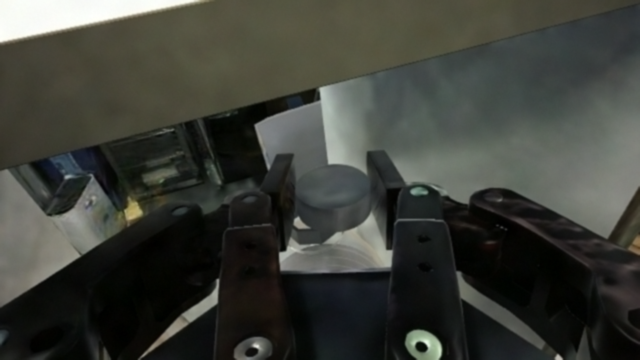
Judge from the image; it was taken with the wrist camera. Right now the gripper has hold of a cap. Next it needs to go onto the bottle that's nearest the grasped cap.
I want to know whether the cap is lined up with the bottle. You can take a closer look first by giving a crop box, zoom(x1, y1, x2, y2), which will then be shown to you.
zoom(230, 100, 440, 310)
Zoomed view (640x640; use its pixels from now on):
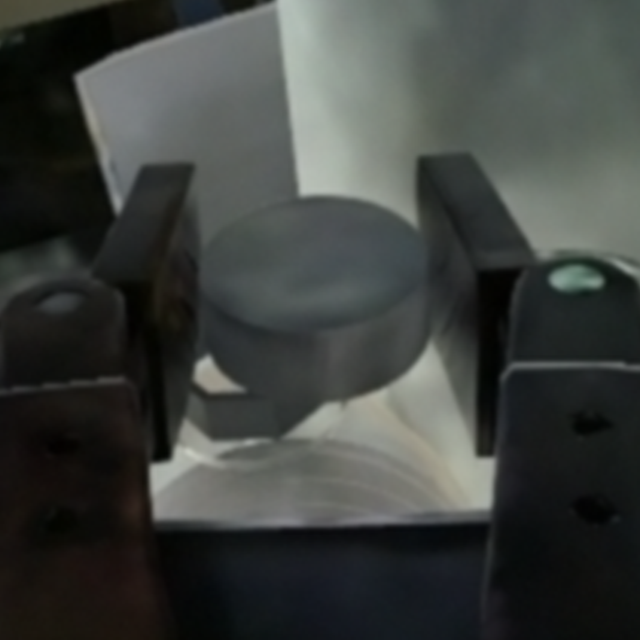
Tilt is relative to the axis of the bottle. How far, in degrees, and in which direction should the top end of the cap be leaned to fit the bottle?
2° to the left
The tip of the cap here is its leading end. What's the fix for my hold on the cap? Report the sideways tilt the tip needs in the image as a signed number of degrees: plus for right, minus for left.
2°
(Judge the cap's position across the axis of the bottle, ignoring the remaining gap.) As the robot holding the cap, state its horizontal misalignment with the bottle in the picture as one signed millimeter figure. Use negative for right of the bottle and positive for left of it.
-9.4 mm
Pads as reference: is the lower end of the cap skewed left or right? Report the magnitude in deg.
right, 2 deg
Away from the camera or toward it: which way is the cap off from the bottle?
toward
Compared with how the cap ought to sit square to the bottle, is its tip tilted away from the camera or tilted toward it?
Toward it
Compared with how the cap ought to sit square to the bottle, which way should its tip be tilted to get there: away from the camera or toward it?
Away from the camera
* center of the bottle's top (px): [244, 337]
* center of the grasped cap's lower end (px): [318, 329]
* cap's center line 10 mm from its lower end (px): [312, 264]
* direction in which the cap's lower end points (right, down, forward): [0.09, 0.82, 0.57]
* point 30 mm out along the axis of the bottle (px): [209, 151]
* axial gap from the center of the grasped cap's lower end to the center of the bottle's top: 3.5 mm
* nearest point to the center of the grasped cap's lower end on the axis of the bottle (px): [240, 318]
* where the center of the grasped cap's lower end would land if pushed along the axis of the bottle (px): [320, 348]
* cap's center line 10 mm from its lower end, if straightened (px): [310, 270]
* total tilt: 7 deg
